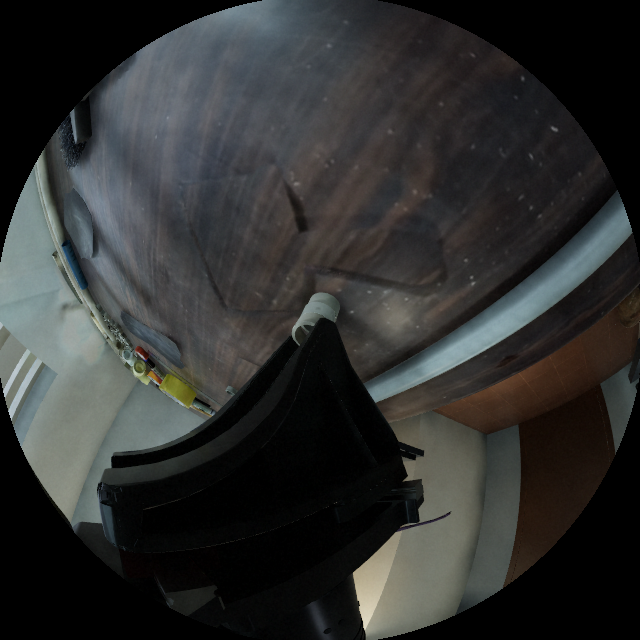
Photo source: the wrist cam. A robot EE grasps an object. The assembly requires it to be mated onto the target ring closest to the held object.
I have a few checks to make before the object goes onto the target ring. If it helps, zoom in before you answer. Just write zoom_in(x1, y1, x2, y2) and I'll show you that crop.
zoom_in(270, 270, 370, 370)
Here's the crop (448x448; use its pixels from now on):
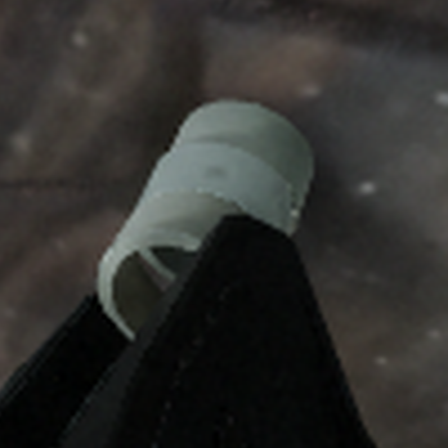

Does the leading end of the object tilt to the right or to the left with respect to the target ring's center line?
Right

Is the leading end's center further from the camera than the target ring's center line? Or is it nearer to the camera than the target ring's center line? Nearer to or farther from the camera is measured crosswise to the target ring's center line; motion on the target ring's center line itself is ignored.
Nearer

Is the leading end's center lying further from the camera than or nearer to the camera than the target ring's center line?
Nearer

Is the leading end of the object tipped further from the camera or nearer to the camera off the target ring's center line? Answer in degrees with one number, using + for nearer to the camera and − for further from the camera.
-13
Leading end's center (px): (199, 257)
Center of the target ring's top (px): (202, 245)
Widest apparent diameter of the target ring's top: 154 px
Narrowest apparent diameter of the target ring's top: 98 px
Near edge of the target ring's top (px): (222, 197)
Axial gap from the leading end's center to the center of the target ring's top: 4 mm
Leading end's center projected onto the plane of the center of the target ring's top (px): (207, 237)
